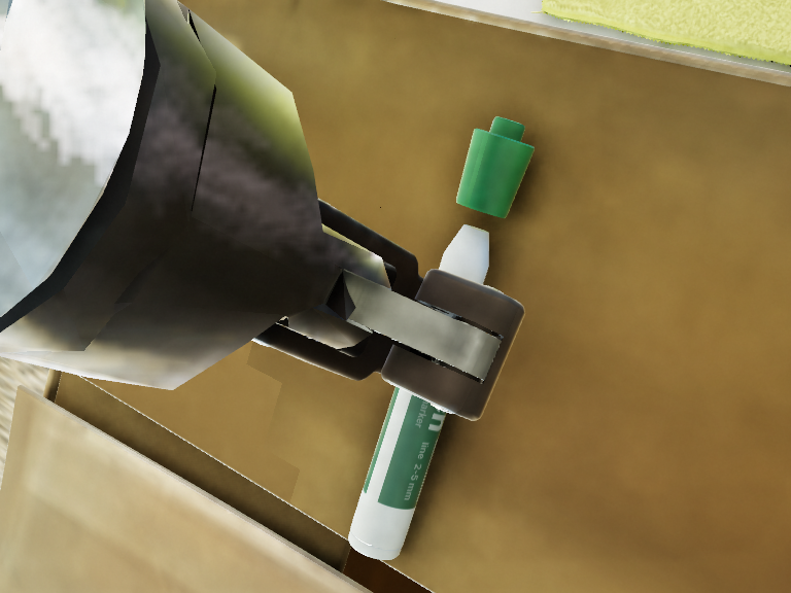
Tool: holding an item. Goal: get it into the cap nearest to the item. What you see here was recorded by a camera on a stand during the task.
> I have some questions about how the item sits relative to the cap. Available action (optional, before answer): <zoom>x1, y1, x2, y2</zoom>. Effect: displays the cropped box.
<zoom>440, 170, 550, 280</zoom>
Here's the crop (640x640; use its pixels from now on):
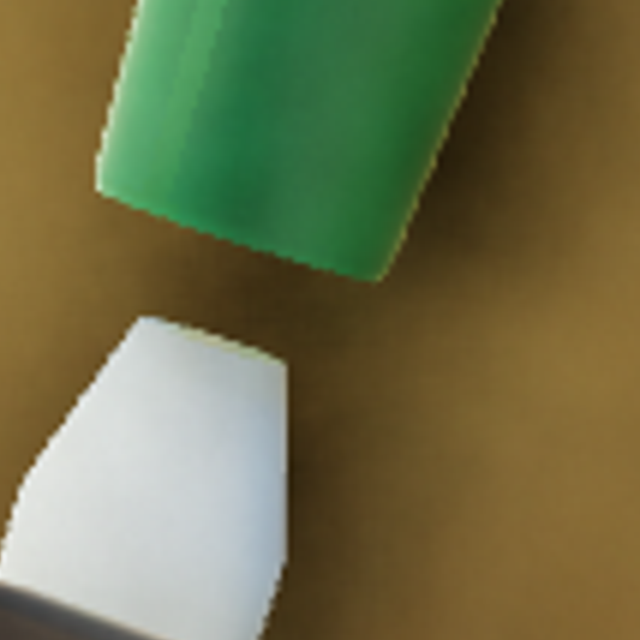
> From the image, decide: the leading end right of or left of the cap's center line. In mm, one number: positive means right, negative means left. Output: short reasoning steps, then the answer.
Leading end at (212,341), cap at (237,234)
Gap along the axis ≈ 5.7 mm
Pushed straight in, it lands at (247,238)
Its miss has a component of 10.4 px right
Scale that way ≈ 19.07 px/mm
Offset = 10.4 / 19.07 = 0.5 mm
Answer: 0.5
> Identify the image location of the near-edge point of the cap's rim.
(235,241)
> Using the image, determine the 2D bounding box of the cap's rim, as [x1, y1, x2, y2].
[107, 191, 369, 279]
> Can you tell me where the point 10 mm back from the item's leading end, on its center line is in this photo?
(154,520)
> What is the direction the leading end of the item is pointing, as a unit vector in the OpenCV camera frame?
[0.30, -0.94, -0.16]
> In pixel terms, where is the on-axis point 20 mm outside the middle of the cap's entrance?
(117,593)
